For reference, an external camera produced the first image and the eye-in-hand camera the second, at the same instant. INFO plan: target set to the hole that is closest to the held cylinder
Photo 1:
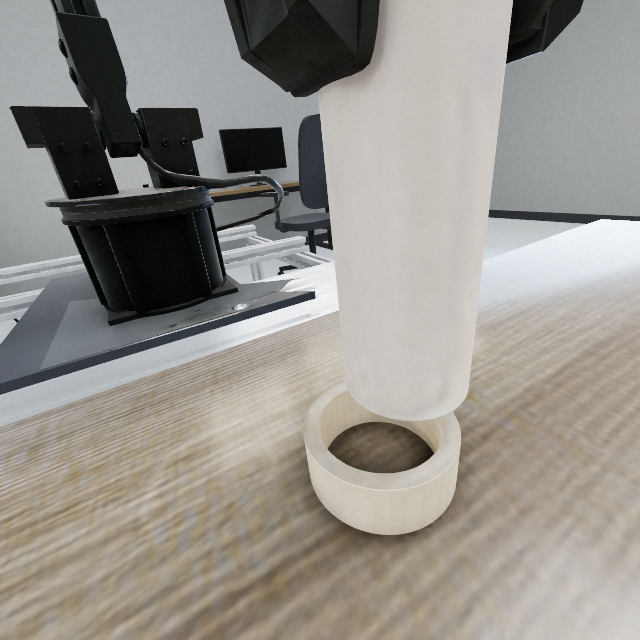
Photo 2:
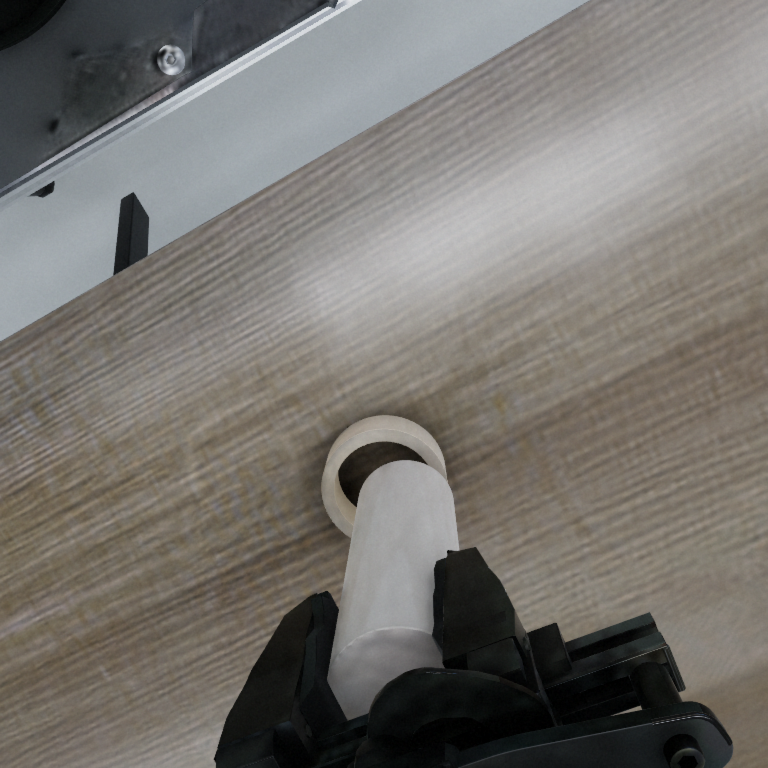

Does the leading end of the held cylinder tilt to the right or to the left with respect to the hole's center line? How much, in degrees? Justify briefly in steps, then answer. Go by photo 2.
Leading end at [405, 504]
50 mm back along its center line: [403, 586]
If it were straight, that would be at [406, 583]
The difference has a component of 3.0 px to the left
At about 4.03 px/mm, that's 3.0 / 4.03 = 0.7 mm
Its rear end leans asin(0.7 / 50) = 1° that way, so its leading end points to the right
Final answer: 1° right

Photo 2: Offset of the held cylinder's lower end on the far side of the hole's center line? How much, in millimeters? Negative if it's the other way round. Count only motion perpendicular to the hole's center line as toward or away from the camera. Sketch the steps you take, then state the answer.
Photo 2: leading end at [405, 504], hole at [384, 489]
Photo 1: leading end at [404, 379], hole at [378, 420]
Let g be the gap along the axis, d the offset away from photo 2's camera, and s the offset to the right in photo 2
s ≈ 6.9 mm
In photo 2 it looks 4.1 mm out along the axis: 0.37 g + 0.93 d - 0.03 s = 4.1
In photo 1 it looks 10.2 mm out along the axis: 0.73 g - 0.67 d + 0.11 s = 10.2
Solving: g = 12.6 mm, d = -0.4 mm
Final answer: -0.4

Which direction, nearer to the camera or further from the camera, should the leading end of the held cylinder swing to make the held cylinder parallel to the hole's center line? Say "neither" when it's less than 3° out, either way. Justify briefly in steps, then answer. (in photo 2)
Leading end at [405, 504]
50 mm back along its center line: [403, 586]
If it were straight, that would be at [406, 583]
The difference has a component of 3.5 px further from the camera
At about 3.66 px/mm, that's 3.5 / 3.66 = 1.0 mm
Its rear end leans asin(1.0 / 50) = 1° that way, so its leading end points nearer to the camera
Final answer: neither
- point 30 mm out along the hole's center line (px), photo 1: [375, 320]
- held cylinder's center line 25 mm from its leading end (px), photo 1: [404, 287]
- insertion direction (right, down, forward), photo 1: [0.10, 0.90, 0.42]
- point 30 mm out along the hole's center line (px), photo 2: [382, 528]
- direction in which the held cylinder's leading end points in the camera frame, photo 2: [0.04, -0.26, 0.96]
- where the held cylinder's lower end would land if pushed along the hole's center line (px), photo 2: [405, 489]
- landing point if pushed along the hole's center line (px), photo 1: [403, 417]

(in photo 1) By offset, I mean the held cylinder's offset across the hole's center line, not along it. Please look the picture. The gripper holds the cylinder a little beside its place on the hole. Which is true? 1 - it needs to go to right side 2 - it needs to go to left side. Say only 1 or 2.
2

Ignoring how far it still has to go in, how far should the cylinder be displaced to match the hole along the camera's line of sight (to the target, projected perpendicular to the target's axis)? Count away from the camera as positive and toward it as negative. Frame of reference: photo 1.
-1.8 mm
